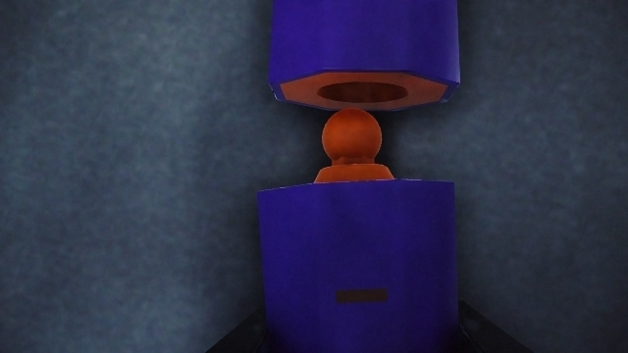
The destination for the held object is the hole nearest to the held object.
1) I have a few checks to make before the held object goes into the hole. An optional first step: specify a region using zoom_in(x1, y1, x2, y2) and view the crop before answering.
zoom_in(180, 20, 480, 320)
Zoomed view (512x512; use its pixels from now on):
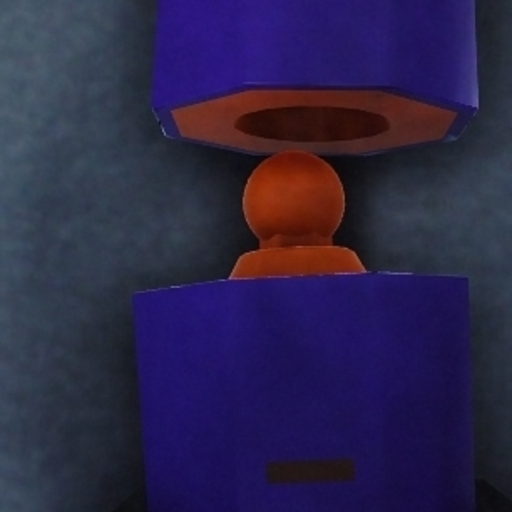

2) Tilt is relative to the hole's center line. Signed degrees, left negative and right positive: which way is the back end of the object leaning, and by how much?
+4°

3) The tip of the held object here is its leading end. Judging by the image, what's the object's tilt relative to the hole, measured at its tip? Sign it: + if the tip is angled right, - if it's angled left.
-4°

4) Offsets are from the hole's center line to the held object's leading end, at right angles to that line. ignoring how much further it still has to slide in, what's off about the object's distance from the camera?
it's too close

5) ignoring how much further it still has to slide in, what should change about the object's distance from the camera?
make it farther

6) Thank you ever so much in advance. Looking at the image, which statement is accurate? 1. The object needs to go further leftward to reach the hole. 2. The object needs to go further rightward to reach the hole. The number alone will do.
2

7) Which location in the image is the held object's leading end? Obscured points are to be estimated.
[291, 152]

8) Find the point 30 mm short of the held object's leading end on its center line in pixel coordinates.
[305, 431]

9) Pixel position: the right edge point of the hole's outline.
[389, 124]

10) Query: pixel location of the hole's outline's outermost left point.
[236, 123]

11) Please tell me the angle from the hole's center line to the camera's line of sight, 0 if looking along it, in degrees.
78 degrees

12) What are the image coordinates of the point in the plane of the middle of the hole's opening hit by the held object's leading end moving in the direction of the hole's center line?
[291, 120]
